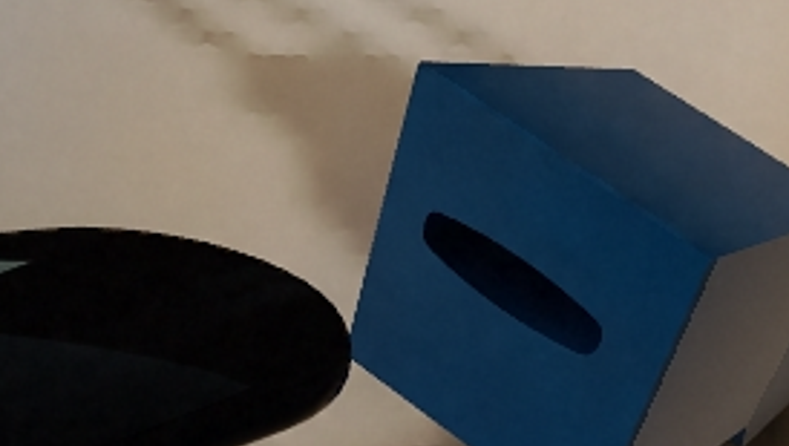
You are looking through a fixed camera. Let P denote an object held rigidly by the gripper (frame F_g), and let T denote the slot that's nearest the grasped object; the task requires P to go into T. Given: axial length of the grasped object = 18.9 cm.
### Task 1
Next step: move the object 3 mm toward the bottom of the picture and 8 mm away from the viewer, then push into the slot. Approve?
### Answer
Yes. It's already straight, so go ahead.
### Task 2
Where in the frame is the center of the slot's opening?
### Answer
[510, 283]
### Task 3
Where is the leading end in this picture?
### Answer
[310, 298]
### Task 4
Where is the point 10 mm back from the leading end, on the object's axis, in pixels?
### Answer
[157, 332]
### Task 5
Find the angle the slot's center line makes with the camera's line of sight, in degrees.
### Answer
42.2
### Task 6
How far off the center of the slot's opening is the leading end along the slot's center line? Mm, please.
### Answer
27 mm
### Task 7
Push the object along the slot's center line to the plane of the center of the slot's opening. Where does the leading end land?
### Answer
[567, 239]
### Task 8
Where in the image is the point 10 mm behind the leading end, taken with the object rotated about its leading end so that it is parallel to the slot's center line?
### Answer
[155, 333]
